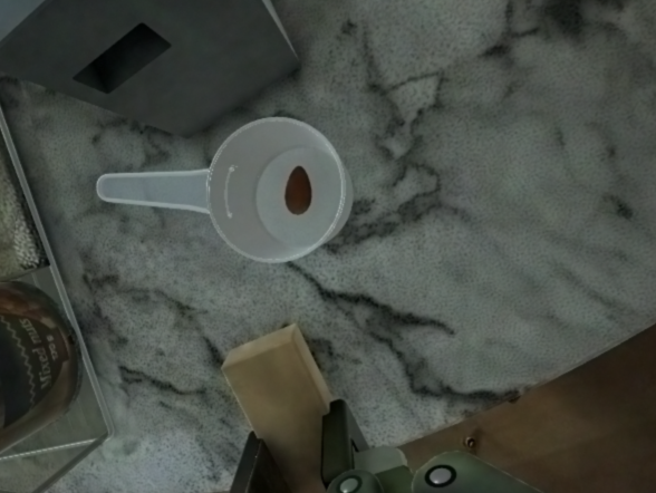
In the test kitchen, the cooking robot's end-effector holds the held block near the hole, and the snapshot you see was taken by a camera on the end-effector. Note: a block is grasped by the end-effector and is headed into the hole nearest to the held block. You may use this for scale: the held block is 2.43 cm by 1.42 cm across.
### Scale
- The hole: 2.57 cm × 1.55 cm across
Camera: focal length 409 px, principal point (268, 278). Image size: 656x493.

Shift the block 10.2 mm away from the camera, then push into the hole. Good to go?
Not yet. That move goes the wrong way. Swing the block's tail end 7° towards the camera, pivoting on its leading end. Roll it 6° counterclockwise, as seen from its tail end. Move the block 10.2 mm towards the camera. Then guide it straight in.

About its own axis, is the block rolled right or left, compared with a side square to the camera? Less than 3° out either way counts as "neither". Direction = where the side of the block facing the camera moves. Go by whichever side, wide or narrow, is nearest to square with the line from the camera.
Left
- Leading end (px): (259, 344)
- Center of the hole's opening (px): (123, 61)
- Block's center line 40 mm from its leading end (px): (313, 451)
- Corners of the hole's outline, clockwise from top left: (70, 78), (141, 21), (172, 45), (108, 94)
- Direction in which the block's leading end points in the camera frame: [-0.43, -0.89, -0.14]
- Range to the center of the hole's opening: 13.6 cm
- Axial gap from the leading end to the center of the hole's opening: 89.9 mm
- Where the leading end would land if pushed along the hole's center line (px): (131, 80)
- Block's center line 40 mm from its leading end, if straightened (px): (314, 459)
